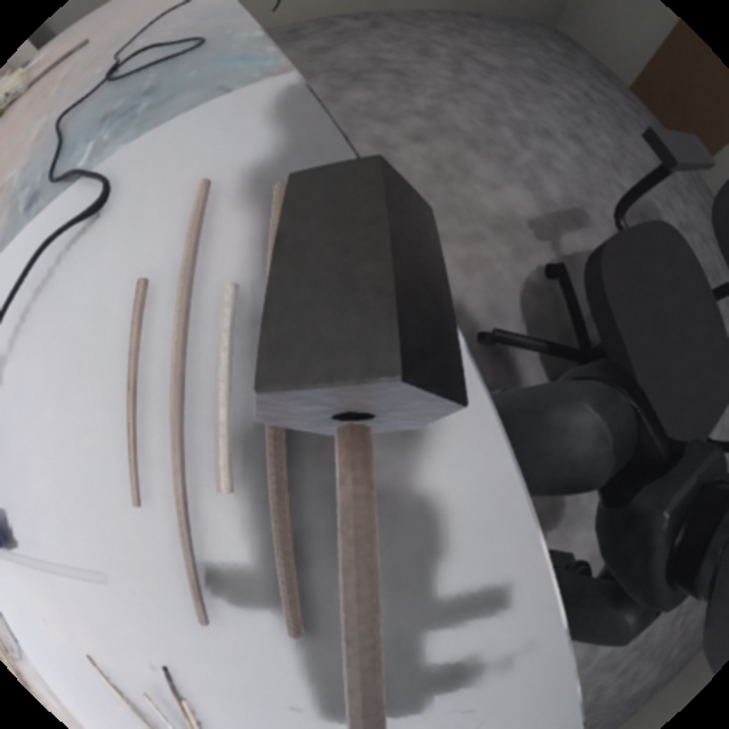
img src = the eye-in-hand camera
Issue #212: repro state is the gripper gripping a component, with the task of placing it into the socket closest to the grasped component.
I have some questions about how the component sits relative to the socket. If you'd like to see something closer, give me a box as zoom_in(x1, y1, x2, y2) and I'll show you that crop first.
zoom_in(260, 380, 430, 550)
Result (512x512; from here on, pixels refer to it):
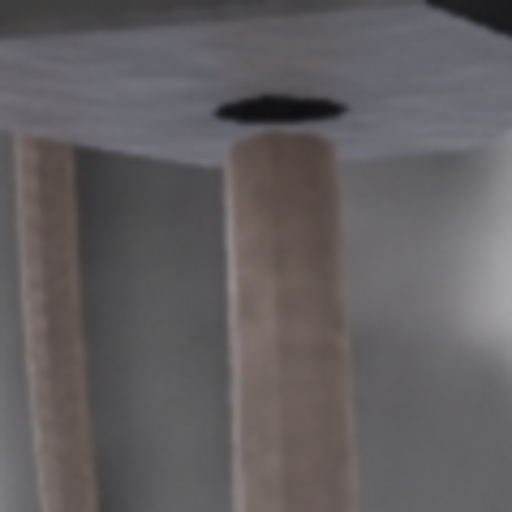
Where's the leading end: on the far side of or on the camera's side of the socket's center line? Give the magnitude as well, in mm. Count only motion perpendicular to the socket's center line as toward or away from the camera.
far side, 0.6 mm
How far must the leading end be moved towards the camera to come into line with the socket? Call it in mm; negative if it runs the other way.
0.6
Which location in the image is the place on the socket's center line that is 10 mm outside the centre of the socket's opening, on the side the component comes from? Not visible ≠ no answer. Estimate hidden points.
(284, 268)
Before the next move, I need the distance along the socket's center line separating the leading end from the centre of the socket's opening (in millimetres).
2.2 mm
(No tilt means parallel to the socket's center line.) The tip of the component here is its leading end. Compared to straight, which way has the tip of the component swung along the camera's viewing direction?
Away from the camera
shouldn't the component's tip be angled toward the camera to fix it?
yes
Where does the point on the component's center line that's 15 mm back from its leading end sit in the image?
(287, 383)
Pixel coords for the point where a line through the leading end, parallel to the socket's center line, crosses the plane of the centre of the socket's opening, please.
(278, 113)
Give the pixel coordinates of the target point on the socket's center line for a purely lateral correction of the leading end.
(282, 145)
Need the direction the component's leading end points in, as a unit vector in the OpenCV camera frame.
[-0.04, -0.87, 0.49]
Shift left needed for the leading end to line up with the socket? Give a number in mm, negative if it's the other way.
-0.2
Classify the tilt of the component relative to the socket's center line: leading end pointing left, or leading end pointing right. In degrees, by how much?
left, 1°
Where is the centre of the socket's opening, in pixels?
(281, 111)
